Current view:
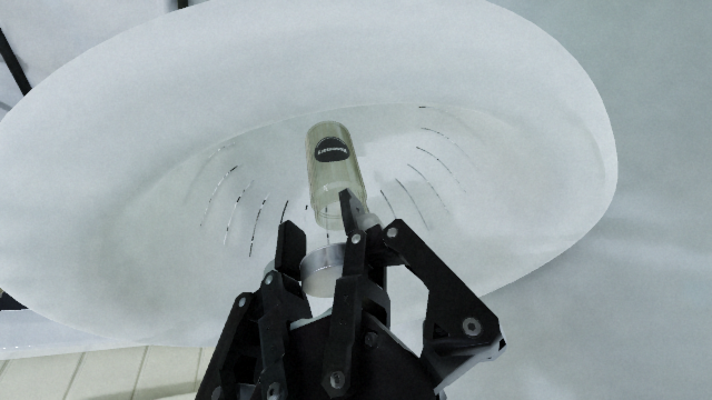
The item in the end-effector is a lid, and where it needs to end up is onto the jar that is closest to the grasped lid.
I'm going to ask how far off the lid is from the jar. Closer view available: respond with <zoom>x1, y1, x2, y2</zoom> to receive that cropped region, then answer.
<zoom>250, 130, 390, 270</zoom>
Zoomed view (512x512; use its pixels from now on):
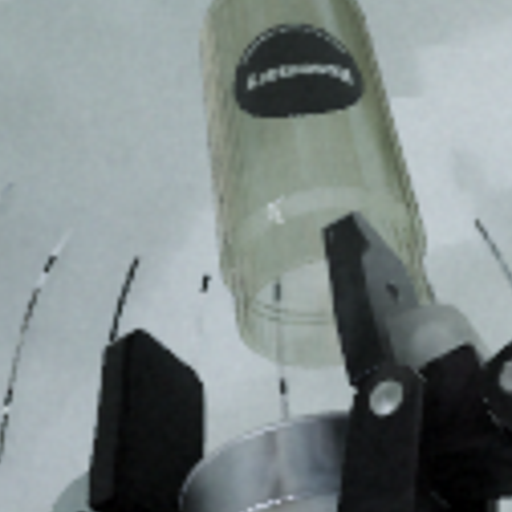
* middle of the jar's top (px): (335, 315)
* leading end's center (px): (313, 483)
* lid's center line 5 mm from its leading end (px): (317, 509)
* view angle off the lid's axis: 61.7°
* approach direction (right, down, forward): [-0.18, -0.77, 0.61]
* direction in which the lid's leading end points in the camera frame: [-0.20, -0.72, 0.66]
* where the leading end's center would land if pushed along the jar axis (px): (290, 322)

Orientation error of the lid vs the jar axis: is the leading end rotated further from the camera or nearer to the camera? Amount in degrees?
3.8° further

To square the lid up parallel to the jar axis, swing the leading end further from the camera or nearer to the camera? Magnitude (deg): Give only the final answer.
3.8° nearer

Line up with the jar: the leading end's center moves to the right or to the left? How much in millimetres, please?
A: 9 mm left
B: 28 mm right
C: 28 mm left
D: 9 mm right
D
